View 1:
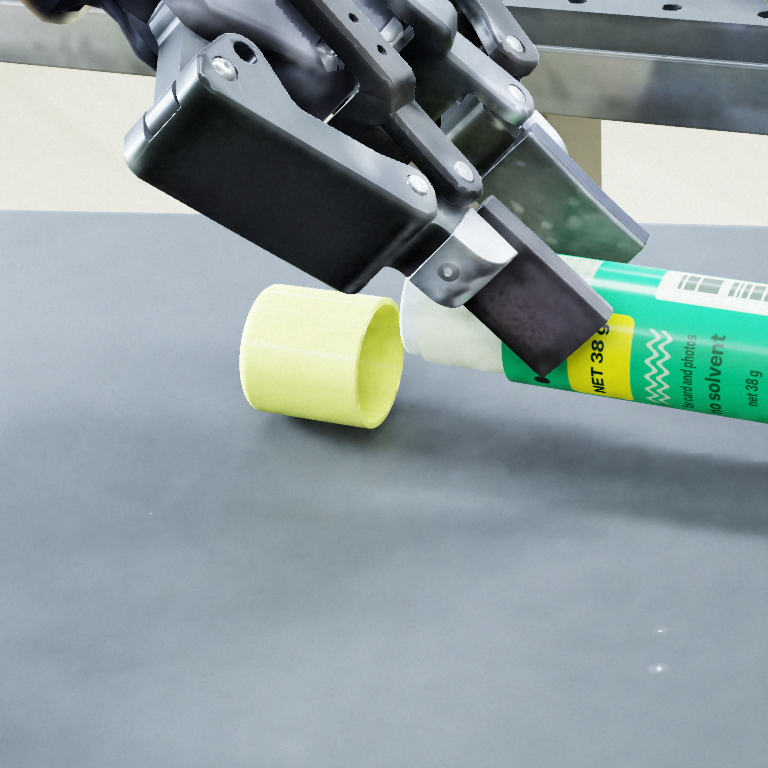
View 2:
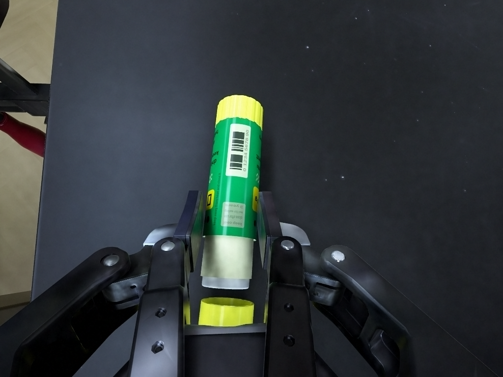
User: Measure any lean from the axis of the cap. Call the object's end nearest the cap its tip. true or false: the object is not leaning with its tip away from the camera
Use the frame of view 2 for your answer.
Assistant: true

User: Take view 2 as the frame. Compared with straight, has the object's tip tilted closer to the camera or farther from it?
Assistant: Closer to the camera.

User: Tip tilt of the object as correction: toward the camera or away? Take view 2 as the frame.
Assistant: As correction, the tip should be tilted 1.7° away from the camera.

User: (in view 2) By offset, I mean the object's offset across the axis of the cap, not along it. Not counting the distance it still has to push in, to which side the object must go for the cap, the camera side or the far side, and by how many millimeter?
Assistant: To the far side, 16.8 mm.

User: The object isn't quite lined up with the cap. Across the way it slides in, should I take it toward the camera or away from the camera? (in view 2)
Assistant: away

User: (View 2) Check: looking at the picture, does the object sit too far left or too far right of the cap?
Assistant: Too far left

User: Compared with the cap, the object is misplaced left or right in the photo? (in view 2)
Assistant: Left
